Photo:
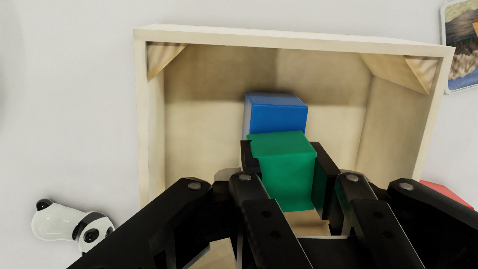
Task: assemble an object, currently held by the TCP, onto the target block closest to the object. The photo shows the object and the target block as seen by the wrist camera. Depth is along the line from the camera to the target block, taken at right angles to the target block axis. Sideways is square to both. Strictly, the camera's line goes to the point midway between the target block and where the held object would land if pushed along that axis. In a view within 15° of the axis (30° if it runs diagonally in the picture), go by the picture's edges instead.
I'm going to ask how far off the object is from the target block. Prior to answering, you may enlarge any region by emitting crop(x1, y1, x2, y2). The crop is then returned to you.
crop(180, 60, 360, 240)
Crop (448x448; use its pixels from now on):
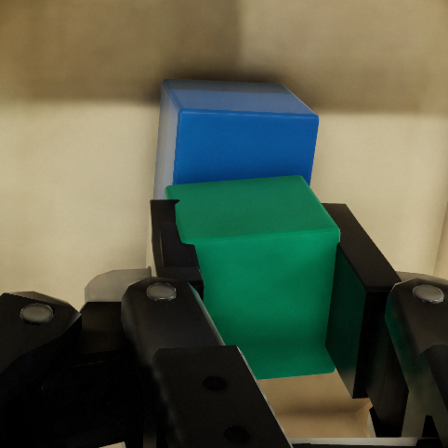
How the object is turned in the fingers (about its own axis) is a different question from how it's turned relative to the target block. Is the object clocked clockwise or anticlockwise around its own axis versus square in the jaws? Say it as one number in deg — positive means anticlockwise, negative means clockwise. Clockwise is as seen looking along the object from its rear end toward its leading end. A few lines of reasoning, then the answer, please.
Across its leading end, its midline runs from (167, 251) to (302, 240)
Square in the fingers, that would run from (167, 245) to (302, 245)
So it's rolled about 5° anticlockwise
So: 5
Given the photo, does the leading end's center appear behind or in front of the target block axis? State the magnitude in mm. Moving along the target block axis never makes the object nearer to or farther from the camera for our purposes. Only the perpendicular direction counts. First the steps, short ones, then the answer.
Leading end at (235, 245), target block at (235, 248)
Gap along the axis ≈ 0.7 mm
Pushed straight on, it lands at (234, 244)
Its miss has a component of 4.2 px toward the viewer
Scale that way ≈ 4.2 px/mm
Offset = 4.2 / 4.2 = 1.0 mm
So: in front, 1.0 mm
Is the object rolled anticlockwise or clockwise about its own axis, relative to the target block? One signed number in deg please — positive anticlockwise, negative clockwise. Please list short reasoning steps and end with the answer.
Across its leading end, its midline runs from (167, 251) to (302, 240)
Matched to the target block, that would run from (167, 243) to (301, 247)
So it's rolled about 7° anticlockwise
So: 7
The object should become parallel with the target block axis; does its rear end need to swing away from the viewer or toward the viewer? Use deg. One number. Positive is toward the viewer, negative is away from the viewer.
1
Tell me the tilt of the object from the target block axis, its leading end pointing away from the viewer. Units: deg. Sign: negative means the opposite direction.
-1
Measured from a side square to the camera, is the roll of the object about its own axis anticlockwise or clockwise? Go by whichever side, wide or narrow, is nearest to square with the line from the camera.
clockwise
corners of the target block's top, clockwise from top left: (177, 109), (322, 115), (286, 371), (157, 369)
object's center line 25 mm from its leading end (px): (258, 302)
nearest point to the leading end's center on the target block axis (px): (236, 249)
